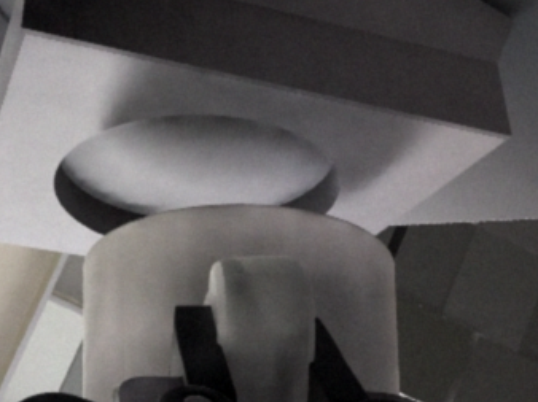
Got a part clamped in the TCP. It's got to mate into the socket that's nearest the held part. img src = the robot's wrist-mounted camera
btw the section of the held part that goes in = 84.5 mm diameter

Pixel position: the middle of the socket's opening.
(194, 193)
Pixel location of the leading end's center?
(234, 270)
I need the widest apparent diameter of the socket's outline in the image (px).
286
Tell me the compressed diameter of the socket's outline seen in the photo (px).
137
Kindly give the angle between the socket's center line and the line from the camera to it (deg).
62
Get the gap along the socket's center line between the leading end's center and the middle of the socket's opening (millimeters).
32.1
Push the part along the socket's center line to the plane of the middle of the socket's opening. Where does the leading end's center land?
(232, 170)
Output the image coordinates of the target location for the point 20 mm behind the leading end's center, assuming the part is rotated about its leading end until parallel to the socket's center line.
(236, 339)
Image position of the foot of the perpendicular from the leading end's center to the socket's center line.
(194, 289)
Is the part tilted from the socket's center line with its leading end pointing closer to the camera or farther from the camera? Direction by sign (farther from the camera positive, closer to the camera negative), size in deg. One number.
-1
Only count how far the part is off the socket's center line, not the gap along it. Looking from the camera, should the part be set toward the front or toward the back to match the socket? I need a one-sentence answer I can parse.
It should be set toward the back.
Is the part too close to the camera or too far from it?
Too close
